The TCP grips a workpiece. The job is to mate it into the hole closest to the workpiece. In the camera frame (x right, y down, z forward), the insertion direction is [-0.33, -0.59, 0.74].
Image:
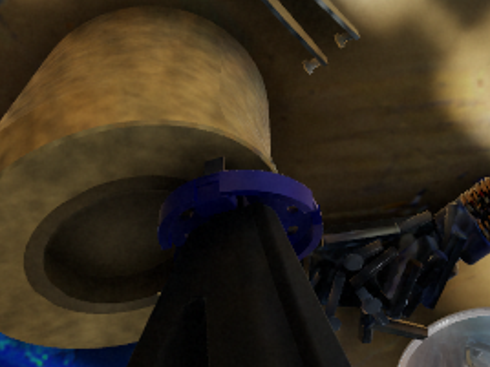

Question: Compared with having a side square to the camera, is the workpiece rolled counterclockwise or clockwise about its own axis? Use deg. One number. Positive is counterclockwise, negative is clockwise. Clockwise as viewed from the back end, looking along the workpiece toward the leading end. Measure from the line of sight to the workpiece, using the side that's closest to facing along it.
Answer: 22.4
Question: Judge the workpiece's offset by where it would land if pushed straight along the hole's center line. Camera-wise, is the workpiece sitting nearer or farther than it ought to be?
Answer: nearer
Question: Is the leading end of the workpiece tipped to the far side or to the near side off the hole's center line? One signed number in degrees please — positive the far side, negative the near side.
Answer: -7.4
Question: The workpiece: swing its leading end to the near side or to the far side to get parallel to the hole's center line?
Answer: Far side
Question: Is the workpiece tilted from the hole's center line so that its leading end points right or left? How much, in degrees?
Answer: 15.3 degrees right
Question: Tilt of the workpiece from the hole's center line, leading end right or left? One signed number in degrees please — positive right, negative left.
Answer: 15.3
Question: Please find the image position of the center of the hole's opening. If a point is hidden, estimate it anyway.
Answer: x=132, y=249
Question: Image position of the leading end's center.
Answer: x=240, y=192
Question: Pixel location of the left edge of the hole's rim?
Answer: x=46, y=277
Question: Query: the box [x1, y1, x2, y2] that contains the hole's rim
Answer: [43, 189, 213, 303]
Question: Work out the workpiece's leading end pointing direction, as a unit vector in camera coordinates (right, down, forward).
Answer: [-0.07, -0.72, 0.69]
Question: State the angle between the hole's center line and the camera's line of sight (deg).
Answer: 50.6
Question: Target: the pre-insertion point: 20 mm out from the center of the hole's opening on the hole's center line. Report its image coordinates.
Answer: x=151, y=349
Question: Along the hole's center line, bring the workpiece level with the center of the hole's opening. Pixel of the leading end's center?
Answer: x=237, y=186
